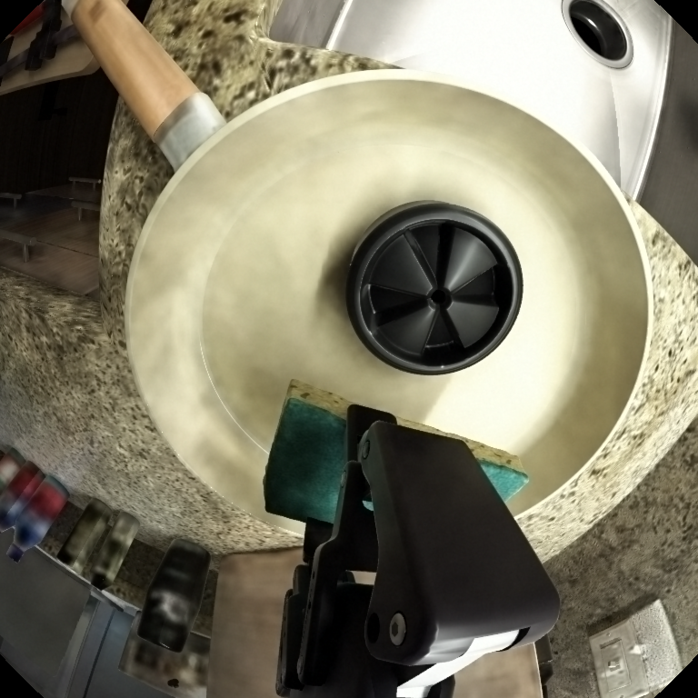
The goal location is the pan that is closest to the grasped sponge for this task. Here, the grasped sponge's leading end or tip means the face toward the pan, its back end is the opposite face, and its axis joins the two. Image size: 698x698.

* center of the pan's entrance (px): (400, 418)
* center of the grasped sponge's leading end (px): (385, 472)
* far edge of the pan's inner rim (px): (401, 547)
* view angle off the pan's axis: 42°
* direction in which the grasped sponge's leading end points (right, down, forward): [0.13, -0.38, 0.92]
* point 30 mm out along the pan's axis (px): (404, 467)
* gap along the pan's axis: 10.1 mm
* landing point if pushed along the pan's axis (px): (385, 457)
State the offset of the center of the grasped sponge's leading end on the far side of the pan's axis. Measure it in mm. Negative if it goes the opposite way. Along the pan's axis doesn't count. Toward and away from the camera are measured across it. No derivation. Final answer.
+26.9
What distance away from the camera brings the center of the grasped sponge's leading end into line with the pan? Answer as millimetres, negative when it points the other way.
-26.9
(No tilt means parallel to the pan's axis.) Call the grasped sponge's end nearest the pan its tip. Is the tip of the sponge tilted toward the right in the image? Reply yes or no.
yes
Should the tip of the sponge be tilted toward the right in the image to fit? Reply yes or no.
no
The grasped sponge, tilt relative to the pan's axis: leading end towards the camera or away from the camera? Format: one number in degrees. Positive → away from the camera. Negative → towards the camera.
+7
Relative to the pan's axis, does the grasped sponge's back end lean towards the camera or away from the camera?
towards
